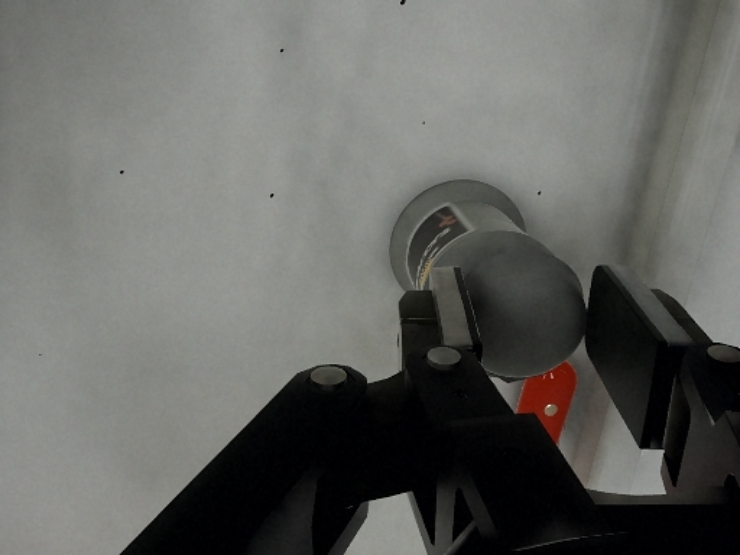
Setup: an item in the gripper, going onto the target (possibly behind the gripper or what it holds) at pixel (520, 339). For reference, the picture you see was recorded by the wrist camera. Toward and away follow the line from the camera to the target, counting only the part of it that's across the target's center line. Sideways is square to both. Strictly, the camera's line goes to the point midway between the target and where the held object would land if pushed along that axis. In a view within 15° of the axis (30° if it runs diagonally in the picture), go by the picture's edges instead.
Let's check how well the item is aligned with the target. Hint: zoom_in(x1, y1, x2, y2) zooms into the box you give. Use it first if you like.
zoom_in(340, 190, 640, 490)
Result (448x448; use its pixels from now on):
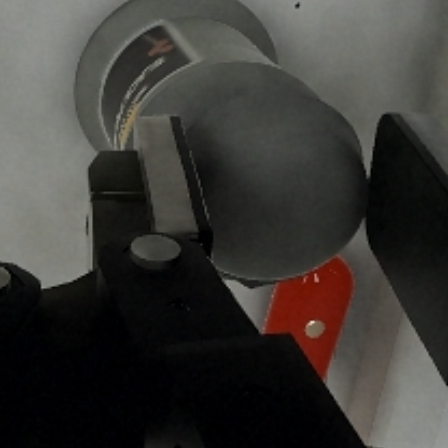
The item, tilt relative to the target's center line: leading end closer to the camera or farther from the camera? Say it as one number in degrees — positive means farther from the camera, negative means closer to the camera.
-5
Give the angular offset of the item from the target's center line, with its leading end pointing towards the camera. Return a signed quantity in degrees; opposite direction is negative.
5
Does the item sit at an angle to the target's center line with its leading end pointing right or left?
Right
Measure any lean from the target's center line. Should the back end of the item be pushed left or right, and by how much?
Right, 11°
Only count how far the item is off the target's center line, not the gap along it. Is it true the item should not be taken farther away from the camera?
No
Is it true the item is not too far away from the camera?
Yes
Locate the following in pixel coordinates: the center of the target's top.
(268, 224)
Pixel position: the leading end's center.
(264, 175)
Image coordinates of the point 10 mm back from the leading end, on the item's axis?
(276, 215)
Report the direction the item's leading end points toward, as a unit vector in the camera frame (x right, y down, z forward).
[-0.02, -0.54, 0.84]
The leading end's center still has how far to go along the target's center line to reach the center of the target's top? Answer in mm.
7.3 mm
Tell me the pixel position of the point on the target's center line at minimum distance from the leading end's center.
(282, 245)
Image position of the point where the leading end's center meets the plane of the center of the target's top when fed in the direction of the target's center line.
(250, 156)
